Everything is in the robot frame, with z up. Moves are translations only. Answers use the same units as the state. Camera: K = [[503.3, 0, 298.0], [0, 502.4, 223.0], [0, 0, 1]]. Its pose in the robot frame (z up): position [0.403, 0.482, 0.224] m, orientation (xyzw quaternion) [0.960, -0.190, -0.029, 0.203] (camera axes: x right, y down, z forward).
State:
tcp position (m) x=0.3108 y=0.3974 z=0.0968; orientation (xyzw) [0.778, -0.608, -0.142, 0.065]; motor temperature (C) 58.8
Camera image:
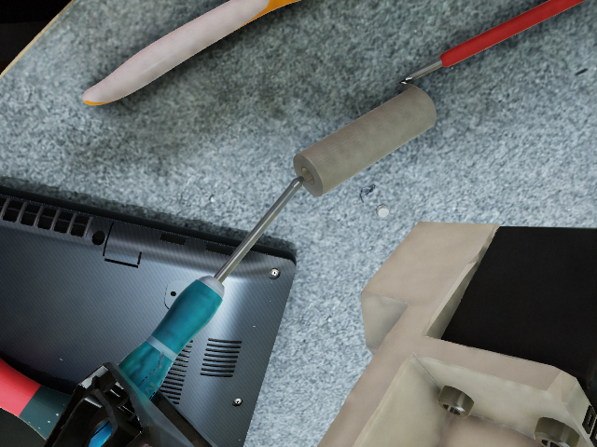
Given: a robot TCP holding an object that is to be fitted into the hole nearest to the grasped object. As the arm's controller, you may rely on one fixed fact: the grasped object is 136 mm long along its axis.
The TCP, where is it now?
x=0.3108 y=0.3974 z=0.0968
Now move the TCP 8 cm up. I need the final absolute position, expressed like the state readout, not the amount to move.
x=0.3108 y=0.3974 z=0.1768
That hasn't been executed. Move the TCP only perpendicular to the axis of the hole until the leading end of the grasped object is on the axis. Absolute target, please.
x=0.3108 y=0.3967 z=0.0969
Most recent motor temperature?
58.8 C
